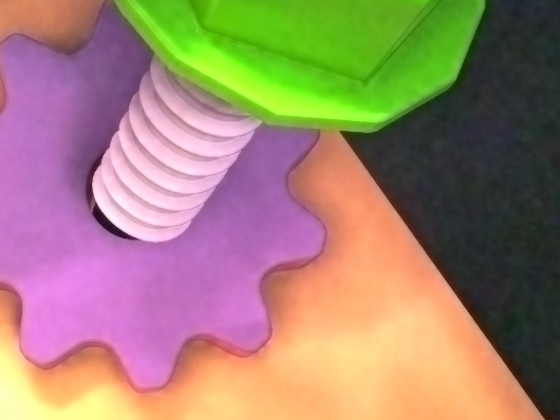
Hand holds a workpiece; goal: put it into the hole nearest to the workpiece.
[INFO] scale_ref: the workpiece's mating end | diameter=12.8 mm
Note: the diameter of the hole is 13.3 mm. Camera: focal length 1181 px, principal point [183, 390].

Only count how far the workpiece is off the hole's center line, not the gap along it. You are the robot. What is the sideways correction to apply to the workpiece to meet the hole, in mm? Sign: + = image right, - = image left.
+1.0 mm

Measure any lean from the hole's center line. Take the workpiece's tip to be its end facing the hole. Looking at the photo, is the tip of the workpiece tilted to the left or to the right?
To the left.

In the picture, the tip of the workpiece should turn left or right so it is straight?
right

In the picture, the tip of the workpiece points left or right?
left

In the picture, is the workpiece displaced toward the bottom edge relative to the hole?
Yes

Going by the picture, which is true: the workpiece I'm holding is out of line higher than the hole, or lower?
lower

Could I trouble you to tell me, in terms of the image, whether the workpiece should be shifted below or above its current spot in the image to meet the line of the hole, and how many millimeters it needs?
Above, 5.3 mm

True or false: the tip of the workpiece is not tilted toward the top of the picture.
True

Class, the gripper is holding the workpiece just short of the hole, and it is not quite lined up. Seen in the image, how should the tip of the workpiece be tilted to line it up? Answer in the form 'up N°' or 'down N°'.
up 15.7°
